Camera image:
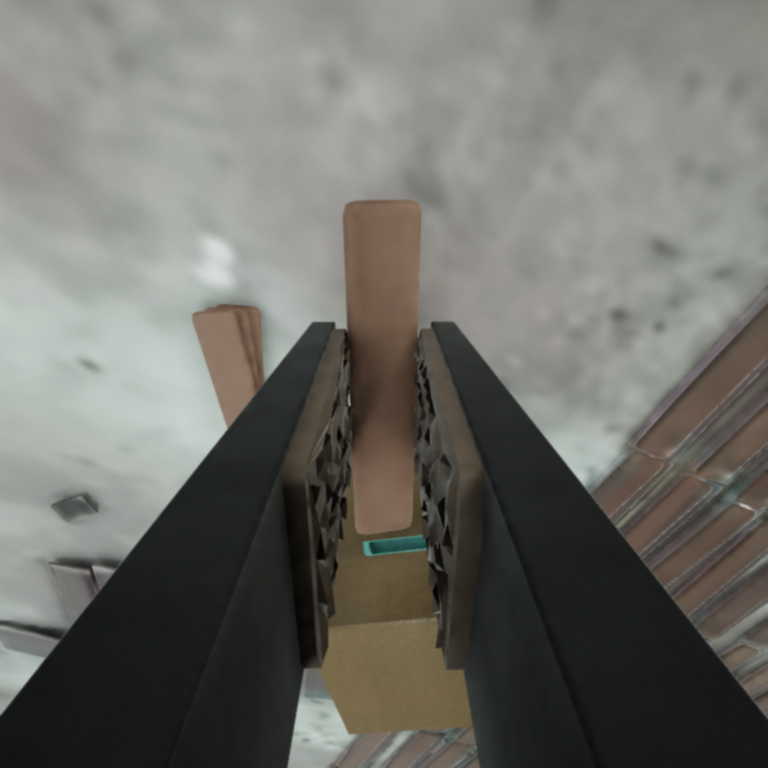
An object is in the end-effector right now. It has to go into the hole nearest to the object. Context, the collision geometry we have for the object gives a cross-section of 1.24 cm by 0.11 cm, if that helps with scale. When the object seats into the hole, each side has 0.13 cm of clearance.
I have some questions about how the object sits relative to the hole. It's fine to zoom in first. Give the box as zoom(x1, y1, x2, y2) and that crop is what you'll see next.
zoom(170, 320, 530, 680)
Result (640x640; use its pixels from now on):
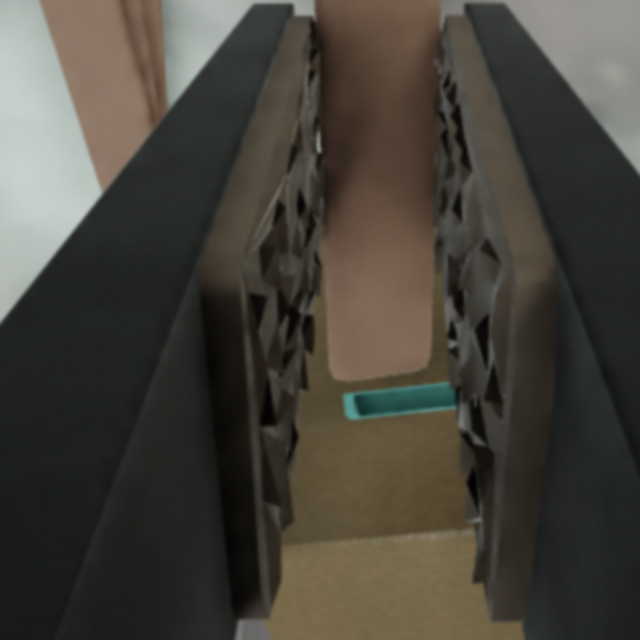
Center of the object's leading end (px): [381, 376]
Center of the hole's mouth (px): [408, 399]
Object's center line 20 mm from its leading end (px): [380, 236]
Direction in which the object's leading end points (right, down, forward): [0.00, 0.91, 0.42]
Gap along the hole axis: 10 mm
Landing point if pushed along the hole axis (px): [396, 433]

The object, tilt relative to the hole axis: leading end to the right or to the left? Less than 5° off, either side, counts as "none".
Left

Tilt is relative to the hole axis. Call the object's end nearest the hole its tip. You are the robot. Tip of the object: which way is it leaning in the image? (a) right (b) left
b

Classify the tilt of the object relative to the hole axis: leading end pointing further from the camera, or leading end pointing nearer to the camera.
Nearer

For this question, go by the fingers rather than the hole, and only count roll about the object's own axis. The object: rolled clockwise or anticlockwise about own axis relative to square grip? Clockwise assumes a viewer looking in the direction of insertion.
Anticlockwise

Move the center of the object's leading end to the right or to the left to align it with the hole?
Right

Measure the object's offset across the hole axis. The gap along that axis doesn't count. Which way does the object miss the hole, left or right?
left

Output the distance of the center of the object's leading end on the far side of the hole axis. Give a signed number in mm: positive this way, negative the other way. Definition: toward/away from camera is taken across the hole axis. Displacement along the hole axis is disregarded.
-5

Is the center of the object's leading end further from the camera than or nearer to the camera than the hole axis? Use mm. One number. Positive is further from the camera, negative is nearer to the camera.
-5

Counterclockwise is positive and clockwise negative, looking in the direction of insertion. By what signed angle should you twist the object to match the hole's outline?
-13°

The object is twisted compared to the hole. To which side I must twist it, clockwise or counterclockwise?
Clockwise
